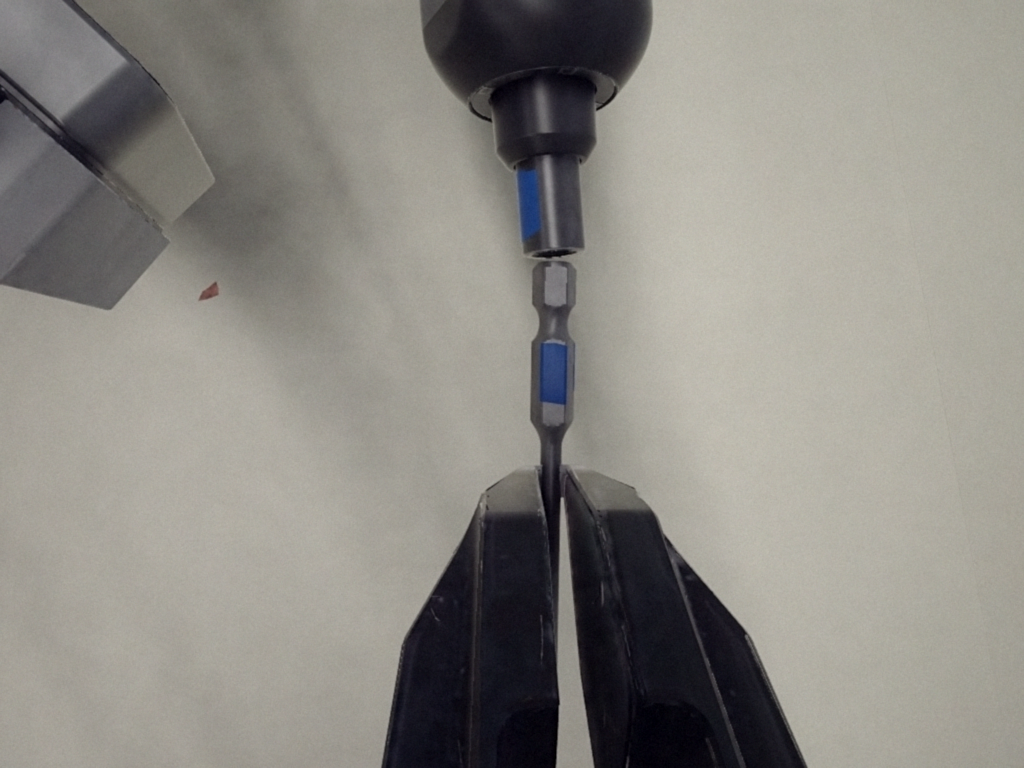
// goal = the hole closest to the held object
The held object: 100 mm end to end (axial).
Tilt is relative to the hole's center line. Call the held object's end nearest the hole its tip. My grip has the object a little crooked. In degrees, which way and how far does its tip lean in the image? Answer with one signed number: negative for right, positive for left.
-5°
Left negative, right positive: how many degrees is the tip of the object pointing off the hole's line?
5°
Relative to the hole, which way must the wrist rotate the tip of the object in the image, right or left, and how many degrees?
Left, 5 degrees
